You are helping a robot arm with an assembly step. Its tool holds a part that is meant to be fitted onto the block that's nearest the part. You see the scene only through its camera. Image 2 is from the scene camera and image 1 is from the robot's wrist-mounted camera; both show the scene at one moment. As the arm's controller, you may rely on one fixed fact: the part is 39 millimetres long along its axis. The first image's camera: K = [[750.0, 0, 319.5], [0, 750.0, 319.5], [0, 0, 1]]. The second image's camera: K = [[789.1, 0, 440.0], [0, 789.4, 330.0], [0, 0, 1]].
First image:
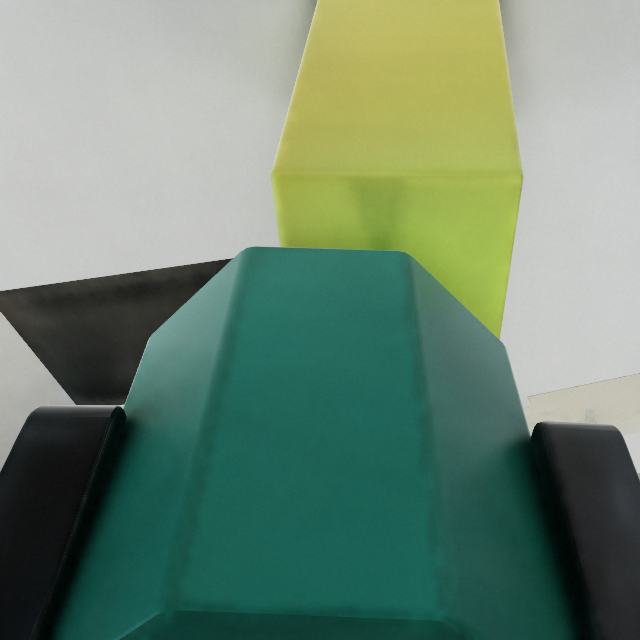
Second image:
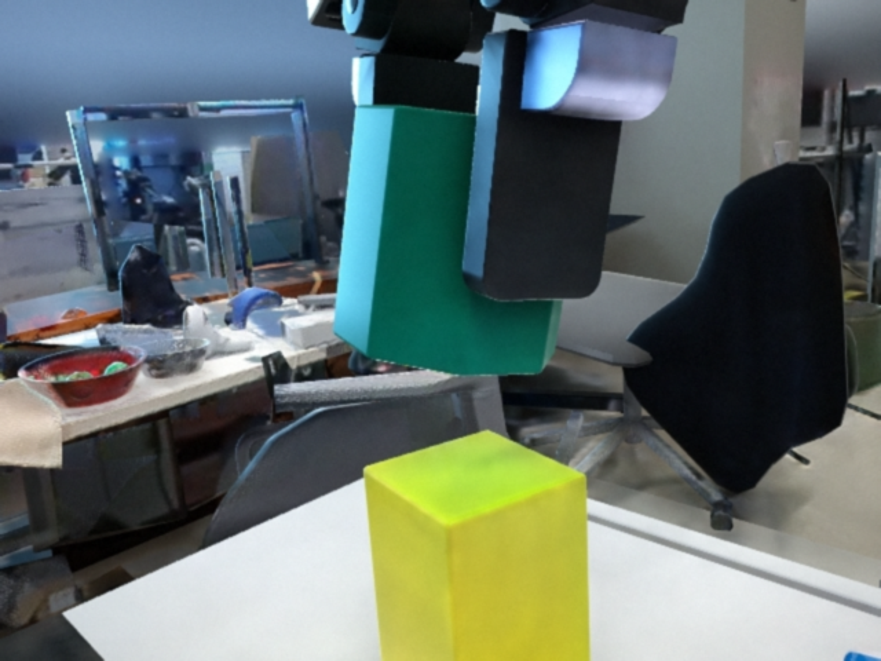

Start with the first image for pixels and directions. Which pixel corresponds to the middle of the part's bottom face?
(328, 396)
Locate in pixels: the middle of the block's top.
(393, 269)
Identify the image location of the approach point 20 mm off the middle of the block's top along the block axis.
(386, 389)
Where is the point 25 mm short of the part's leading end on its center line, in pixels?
(320, 595)
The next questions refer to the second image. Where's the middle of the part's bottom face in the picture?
(446, 345)
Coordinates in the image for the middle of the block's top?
(470, 469)
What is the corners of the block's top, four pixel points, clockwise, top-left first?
(359, 465), (488, 427), (590, 473), (447, 525)
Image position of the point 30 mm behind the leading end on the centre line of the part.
(469, 177)
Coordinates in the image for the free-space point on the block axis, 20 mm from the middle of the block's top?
(464, 362)
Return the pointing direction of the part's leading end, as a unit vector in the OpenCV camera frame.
[-0.13, 0.97, 0.21]
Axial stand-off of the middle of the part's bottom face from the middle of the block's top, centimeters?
2.2 cm
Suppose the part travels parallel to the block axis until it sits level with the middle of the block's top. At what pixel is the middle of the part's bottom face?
(453, 458)
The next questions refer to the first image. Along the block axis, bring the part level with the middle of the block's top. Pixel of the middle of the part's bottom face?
(345, 266)
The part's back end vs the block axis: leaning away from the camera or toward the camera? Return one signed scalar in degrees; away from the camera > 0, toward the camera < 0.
-10
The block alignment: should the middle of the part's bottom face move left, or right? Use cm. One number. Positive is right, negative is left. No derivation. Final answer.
0.6
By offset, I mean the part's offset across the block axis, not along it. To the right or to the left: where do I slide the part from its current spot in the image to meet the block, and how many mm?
To the right, 6 mm
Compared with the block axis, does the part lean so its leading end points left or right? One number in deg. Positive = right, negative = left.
-4
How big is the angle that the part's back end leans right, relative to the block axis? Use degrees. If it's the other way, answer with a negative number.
4
